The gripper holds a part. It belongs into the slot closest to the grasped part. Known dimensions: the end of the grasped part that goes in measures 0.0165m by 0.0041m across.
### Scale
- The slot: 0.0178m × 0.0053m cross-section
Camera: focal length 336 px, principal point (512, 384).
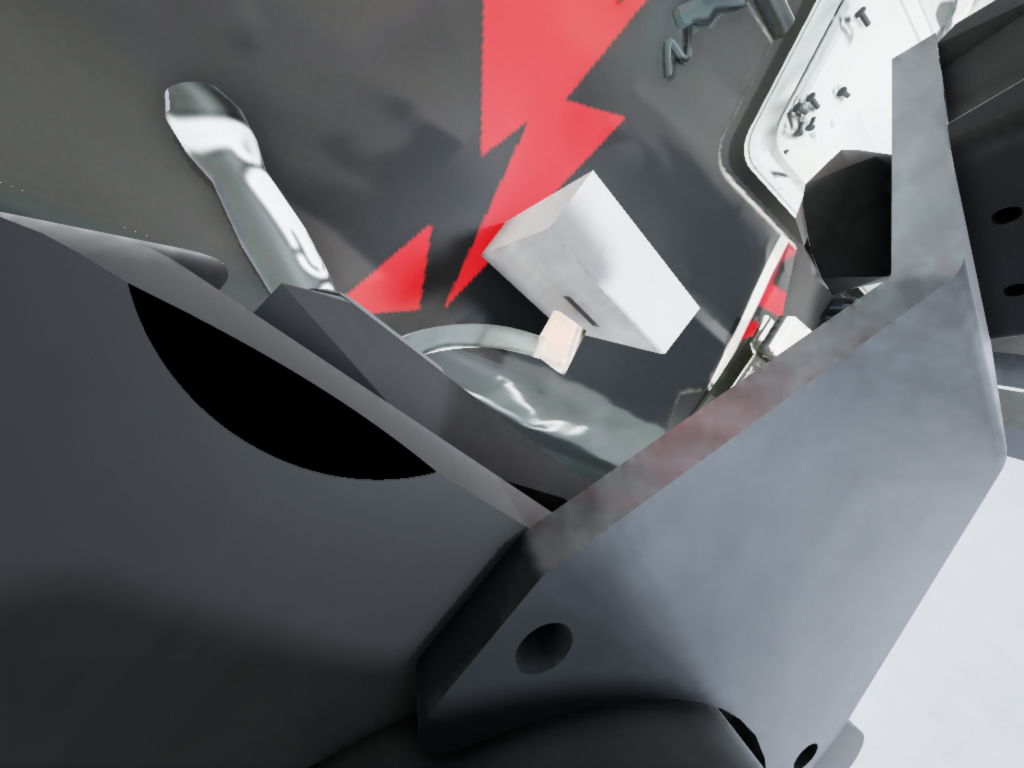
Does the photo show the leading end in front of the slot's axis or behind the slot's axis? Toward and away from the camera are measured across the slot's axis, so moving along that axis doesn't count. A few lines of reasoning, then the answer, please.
Leading end at (574, 320), slot at (581, 311)
Gap along the axis ≈ 3.7 mm
Pushed straight in, it lands at (580, 312)
Its miss has a component of 1.7 px away from the viewer
Scale that way ≈ 0.75 px/mm
Offset = 1.7 / 0.75 = 2.3 mm
Answer: Behind
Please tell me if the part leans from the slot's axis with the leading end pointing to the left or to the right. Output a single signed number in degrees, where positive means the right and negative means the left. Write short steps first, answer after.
Leading end at (574, 320)
30 mm back along its center line: (525, 383)
If it were straight, that would be at (526, 383)
The difference has a component of 0.6 px to the left
At about 2.64 px/mm, that's 0.6 / 2.64 = 0.2 mm
Its rear end leans asin(0.2 / 30) = 0° that way
Answer: 0
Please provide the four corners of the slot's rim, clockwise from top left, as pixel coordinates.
(562, 296), (569, 296), (600, 327), (593, 326)
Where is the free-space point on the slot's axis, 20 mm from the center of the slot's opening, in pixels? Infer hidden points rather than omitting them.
(549, 354)
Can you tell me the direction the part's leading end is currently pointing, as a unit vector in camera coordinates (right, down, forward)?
[0.61, -0.79, -0.01]
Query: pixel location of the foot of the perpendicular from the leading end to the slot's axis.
(575, 319)
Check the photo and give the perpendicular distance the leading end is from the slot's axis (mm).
2.3 mm
